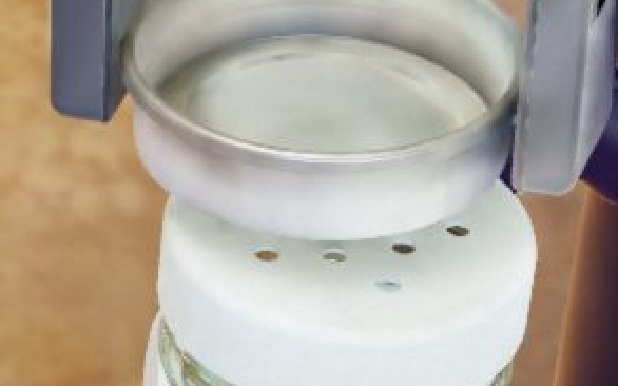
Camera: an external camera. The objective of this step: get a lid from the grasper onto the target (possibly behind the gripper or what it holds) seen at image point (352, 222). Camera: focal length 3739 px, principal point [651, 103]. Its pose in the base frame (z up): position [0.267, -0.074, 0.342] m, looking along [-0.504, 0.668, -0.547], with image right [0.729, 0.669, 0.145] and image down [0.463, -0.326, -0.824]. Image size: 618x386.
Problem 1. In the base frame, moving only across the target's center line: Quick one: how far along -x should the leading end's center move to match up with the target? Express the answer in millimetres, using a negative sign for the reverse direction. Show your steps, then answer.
Move right ≈ 4.3 mm, along [0.74, 0.68, 0.00]
Move to the far side ≈ -6.1 mm, along [-0.68, 0.74, 0.00]
x: 4.3 × 0.74 + -6.1 × -0.68 = 7.3 mm
Answer: -7.3
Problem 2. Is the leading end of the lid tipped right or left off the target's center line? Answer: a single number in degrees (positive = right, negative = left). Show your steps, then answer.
Leading end at [322, 138]
10 mm back along its center line: [325, 59]
If it were straight, that would be at [331, 61]
The difference has a component of 5.6 px left
At about 9.37 px/mm, that's 5.6 / 9.37 = 0.6 mm
Its rear end leans asin(0.6 / 10) = 3° that way, so its leading end points right
Answer: +3
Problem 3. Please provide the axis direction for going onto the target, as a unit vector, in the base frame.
[0.00, 0.00, -1.00]
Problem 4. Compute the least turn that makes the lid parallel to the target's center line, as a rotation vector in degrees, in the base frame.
[-1, 4, 0]
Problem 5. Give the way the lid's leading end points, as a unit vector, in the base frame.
[0.07, 0.01, -1.00]
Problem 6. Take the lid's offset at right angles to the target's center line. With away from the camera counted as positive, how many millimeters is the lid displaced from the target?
6.1 mm
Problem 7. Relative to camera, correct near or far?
Near
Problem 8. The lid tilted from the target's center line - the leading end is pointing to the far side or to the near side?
Near side
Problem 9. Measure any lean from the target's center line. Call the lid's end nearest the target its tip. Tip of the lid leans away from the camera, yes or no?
No
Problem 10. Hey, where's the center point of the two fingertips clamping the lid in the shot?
[327, 131]
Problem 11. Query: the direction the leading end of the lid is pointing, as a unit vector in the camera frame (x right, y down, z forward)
[-0.08, 0.85, 0.52]
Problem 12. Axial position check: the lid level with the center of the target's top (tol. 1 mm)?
No
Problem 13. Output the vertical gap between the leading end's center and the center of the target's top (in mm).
6.3 mm
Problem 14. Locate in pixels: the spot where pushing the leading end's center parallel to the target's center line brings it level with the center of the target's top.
[316, 185]
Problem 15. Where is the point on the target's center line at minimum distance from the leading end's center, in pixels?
[358, 174]
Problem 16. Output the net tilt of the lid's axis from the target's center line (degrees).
4°
